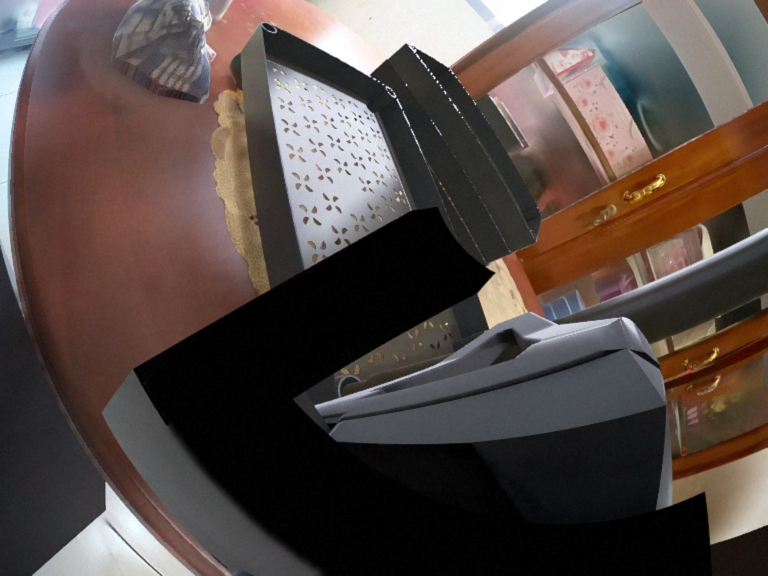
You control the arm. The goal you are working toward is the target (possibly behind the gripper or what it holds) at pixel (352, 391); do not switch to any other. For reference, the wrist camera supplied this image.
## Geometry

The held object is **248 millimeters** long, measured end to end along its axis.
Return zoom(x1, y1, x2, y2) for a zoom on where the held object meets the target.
zoom(310, 340, 410, 440)
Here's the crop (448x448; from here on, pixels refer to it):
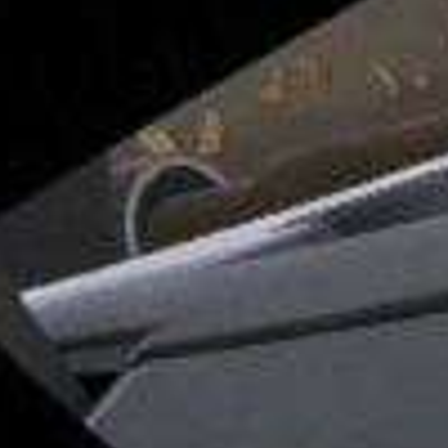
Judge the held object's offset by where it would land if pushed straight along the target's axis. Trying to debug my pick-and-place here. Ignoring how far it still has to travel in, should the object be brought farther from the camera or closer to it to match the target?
Farther
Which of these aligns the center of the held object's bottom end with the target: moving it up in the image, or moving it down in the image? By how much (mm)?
2.8 mm up
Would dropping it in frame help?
No
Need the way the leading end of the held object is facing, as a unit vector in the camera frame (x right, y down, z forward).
[-0.72, 0.35, 0.60]
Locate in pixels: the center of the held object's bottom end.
[186, 259]
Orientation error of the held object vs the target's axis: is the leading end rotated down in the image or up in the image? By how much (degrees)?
0.5° up
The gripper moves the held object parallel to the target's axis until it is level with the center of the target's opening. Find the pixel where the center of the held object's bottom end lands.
[178, 261]
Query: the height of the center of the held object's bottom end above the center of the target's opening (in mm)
1.3
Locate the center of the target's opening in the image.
[188, 232]
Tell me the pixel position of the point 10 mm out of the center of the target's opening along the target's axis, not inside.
[252, 218]
